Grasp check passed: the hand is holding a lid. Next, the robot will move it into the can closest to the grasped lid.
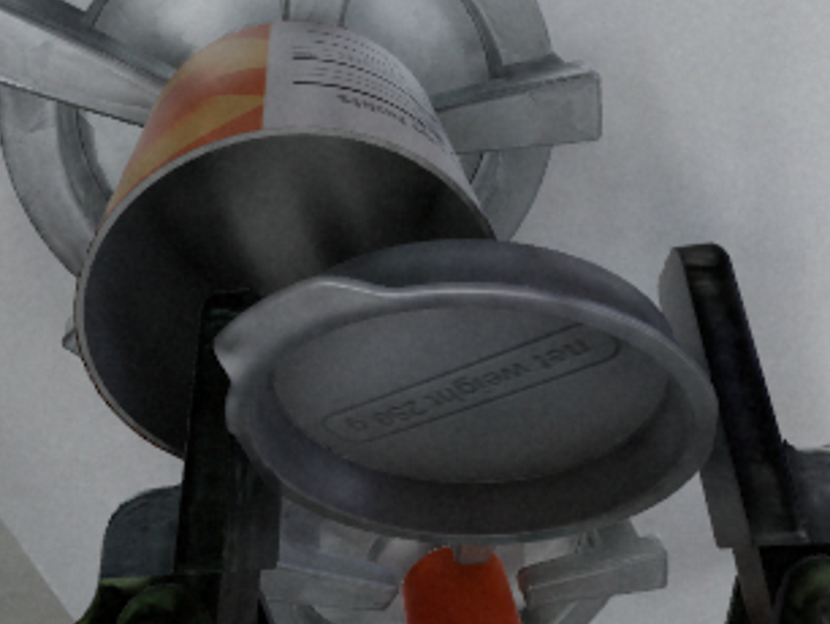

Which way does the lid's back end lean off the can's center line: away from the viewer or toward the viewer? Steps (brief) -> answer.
If it were straight, the lid would be seen about 45° from end-on
It's seen about 58° from end-on
Its back end leans 58 - 45 = 13° away from the viewer, so its leading end points toward the viewer
Answer: Away
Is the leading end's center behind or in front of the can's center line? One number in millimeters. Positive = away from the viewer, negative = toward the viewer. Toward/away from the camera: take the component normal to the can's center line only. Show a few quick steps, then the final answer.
Leading end at x=465, y=380, can at x=300, y=320
Gap along the axis ≈ 9.9 mm
Pushed straight in, it lands at x=451, y=335
Its miss has a component of 44.2 px away from the viewer
Scale that way ≈ 5.16 px/mm
Offset = 44.2 / 5.16 = 8.6 mm
Answer: 8.6
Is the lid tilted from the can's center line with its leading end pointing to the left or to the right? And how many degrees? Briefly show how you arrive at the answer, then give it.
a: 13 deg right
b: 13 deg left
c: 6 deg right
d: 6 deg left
Leading end at x=465, y=380
10 mm back along its center line: x=466, y=446
If it were straight, that would be at x=481, y=433
The difference has a component of 16.0 px to the left
At about 7.38 px/mm, that's 16.0 / 7.38 = 2.2 mm
Its back end leans asin(2.2 / 10) = 13° that way, so its leading end points to the right
Answer: a
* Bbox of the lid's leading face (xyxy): [259, 239, 677, 478]
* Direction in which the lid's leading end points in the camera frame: [0.05, -0.62, 0.78]
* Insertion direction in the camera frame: [-0.14, -0.39, 0.91]
